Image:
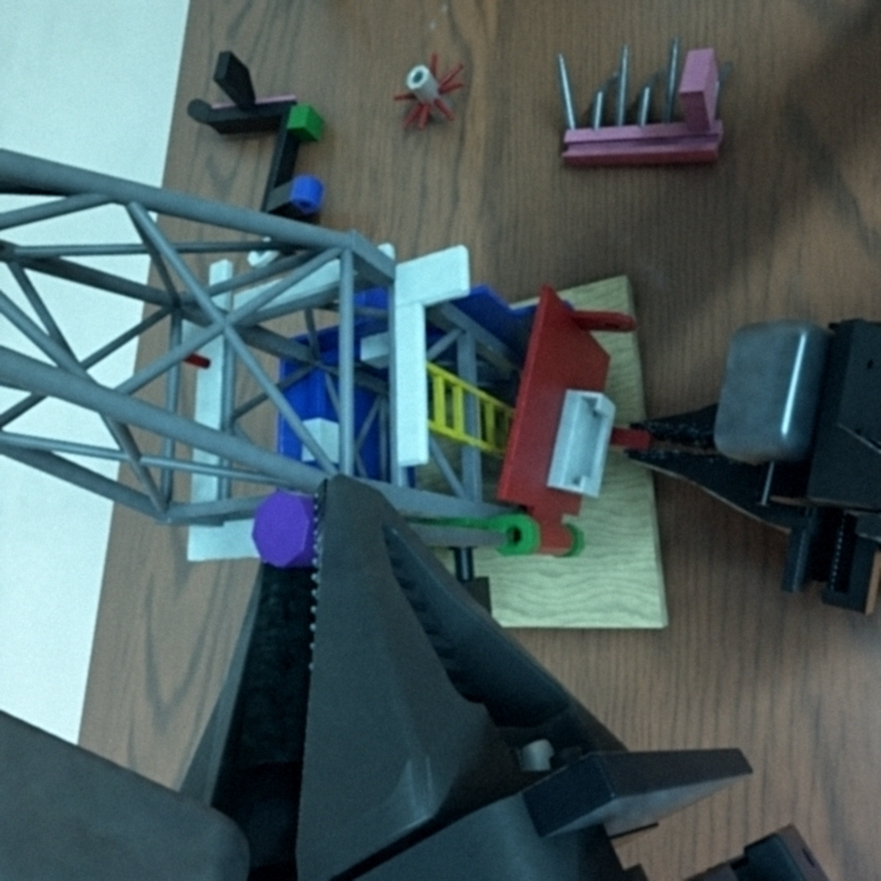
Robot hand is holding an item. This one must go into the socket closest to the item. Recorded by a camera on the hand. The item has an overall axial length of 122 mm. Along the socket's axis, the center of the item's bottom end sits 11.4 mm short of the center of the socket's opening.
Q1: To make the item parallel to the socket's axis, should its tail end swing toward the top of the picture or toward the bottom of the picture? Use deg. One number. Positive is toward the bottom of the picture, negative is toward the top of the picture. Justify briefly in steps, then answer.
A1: Leading end at (504, 539)
50 mm back along its center line: (441, 536)
If it were straight, that would be at (440, 533)
The difference has a component of 2.9 px toward the bottom of the picture
At about 3.27 px/mm, that's 2.9 / 3.27 = 0.9 mm
Its tail end leans asin(0.9 / 50) = 1° that way, so its leading end points toward the top of the picture
=> -1
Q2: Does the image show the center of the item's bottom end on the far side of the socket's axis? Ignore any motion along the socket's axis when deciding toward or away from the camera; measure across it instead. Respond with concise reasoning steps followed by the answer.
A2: Leading end at (504, 539), socket at (511, 535)
Gap along the axis ≈ 11.4 mm
Pushed straight in, it lands at (516, 540)
Its miss has a component of 4.9 px to the near side
Scale that way ≈ 2.36 px/mm
Offset = 4.9 / 2.36 = 2.1 mm
=> no
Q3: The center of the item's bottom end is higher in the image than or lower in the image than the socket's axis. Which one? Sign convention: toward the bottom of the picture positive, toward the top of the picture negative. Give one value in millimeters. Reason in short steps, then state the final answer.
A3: Leading end at (504, 539), socket at (511, 535)
Gap along the axis ≈ 11.4 mm
Pushed straight in, it lands at (516, 540)
Its miss has a component of 4.4 px toward the bottom of the picture
Scale that way ≈ 2.56 px/mm
Offset = 4.4 / 2.56 = 1.7 mm
=> 1.7
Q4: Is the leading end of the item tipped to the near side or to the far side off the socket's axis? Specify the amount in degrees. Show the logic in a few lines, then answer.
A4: Leading end at (504, 539)
50 mm back along its center line: (441, 536)
If it were straight, that would be at (440, 533)
The difference has a component of 1.7 px to the near side
At about 2.83 px/mm, that's 1.7 / 2.83 = 0.6 mm
Its tail end leans asin(0.6 / 50) = 1° that way, so its leading end points to the far side
=> 1° to the far side
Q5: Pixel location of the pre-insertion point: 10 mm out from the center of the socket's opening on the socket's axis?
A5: (501, 534)
